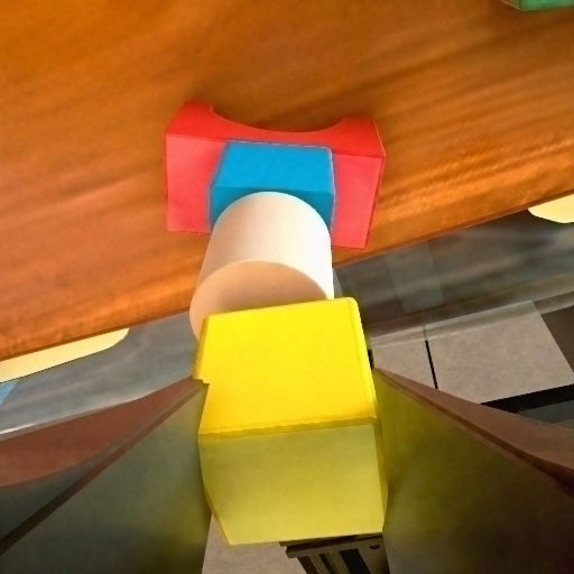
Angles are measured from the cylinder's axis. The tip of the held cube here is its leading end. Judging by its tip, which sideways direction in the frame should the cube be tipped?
Right

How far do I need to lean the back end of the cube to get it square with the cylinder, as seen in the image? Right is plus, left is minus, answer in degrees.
-2°

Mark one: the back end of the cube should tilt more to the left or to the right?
left

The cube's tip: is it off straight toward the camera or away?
Toward, by 2°.

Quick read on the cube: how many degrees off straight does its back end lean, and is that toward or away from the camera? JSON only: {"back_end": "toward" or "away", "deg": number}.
{"back_end": "away", "deg": 2}

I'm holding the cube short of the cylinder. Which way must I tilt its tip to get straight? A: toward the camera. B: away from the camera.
B

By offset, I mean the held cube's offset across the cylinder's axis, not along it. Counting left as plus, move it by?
6.2 mm

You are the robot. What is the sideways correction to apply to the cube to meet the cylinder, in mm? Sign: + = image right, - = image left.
-6.2 mm

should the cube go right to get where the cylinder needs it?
no

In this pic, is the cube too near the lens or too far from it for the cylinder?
Too far

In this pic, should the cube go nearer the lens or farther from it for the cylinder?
Nearer
